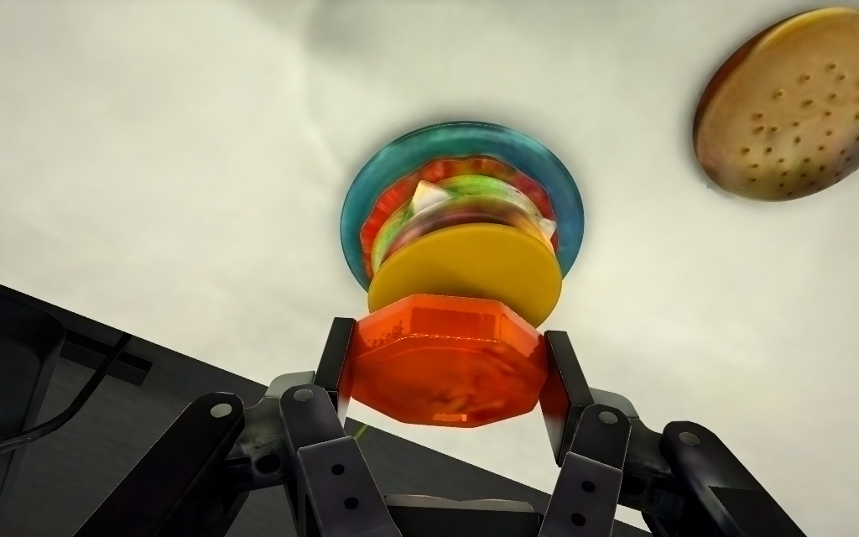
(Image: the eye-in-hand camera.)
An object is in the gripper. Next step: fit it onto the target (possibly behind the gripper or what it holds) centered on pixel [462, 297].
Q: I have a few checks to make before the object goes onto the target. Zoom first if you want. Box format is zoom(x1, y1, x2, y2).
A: zoom(280, 140, 650, 510)
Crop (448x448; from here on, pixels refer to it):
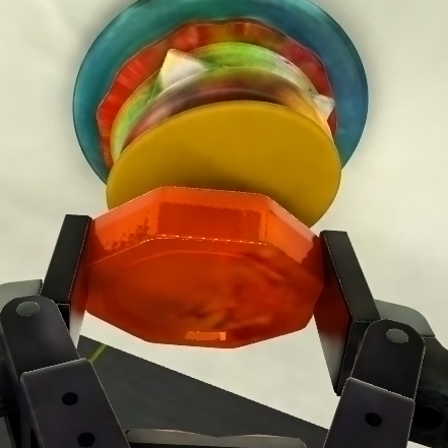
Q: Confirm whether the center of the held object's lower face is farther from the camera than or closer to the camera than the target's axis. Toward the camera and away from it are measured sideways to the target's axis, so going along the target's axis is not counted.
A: farther
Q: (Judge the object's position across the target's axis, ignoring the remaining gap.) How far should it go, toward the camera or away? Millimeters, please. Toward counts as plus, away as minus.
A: +3.9 mm
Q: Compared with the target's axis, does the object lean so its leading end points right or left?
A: right
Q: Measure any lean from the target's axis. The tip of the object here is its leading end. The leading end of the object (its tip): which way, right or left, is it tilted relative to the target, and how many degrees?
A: Right, 2°
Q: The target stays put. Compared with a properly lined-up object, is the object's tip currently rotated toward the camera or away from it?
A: The tip is rotated 14° toward the camera.
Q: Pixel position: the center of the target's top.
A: (220, 191)
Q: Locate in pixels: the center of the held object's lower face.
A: (201, 251)
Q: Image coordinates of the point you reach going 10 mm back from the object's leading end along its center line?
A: (200, 284)
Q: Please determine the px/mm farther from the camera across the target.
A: 2.6
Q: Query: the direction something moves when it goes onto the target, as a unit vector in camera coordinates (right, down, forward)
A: [0.02, -0.60, 0.80]
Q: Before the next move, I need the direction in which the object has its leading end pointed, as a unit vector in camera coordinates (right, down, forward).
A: [0.05, -0.78, 0.62]
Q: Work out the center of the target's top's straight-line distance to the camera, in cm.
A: 19.8 cm
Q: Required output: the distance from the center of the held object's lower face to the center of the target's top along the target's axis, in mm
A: 21.0
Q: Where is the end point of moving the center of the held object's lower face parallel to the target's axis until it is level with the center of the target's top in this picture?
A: (201, 201)
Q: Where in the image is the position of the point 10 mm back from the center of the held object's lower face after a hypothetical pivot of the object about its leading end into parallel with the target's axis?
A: (202, 278)
